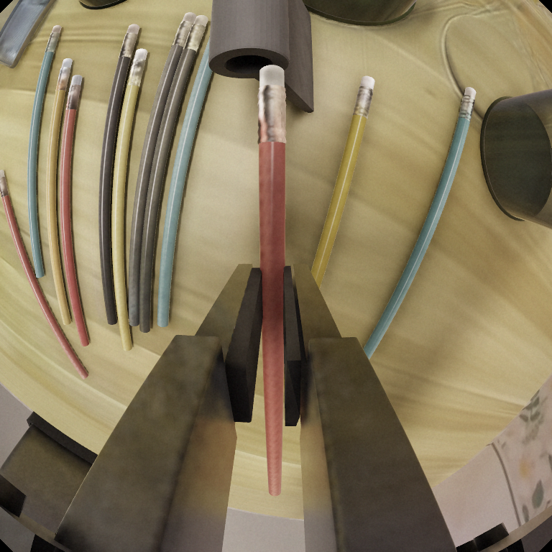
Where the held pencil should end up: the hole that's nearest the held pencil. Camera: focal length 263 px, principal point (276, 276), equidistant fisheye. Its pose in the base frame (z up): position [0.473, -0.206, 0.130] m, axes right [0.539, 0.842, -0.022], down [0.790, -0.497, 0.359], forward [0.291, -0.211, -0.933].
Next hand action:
Swing the held pencil's back end 3° away from the viewer, pivoting on its leading end. Shift the held pencil 0.63 cm to the left. Then slide it straight in.
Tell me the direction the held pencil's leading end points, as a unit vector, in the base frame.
[-0.84, 0.54, -0.06]
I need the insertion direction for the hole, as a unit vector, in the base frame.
[-0.85, 0.53, 0.00]
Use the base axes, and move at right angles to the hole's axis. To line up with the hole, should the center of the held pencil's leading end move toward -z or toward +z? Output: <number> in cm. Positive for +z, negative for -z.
0.07
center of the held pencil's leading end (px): (271, 68)
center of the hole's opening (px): (248, 65)
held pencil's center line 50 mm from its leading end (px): (272, 243)
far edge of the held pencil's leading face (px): (271, 73)
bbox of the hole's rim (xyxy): [224, 55, 273, 73]
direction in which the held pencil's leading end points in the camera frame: [0.00, -0.95, -0.30]
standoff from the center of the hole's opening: 0.12 cm
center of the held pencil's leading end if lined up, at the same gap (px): (248, 68)
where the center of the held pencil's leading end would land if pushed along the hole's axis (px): (271, 65)
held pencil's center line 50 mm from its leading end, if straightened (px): (273, 241)
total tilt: 3°
